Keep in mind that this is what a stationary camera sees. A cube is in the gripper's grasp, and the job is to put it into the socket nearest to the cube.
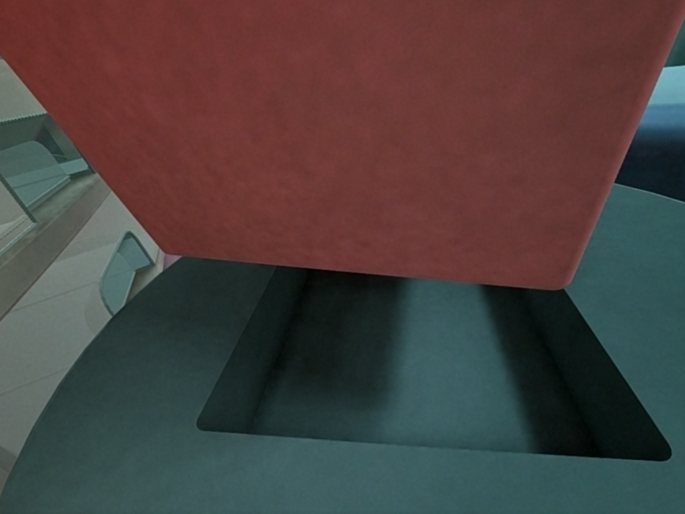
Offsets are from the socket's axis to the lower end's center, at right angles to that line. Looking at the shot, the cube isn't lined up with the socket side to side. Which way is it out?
Left
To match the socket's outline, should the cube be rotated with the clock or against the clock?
against
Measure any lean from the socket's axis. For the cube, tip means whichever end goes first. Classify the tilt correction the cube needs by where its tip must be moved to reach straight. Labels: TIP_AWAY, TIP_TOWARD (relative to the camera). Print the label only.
TIP_TOWARD
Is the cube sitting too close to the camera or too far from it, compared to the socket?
Too far
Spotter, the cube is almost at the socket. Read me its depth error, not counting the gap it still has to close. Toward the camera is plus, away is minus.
-11 mm
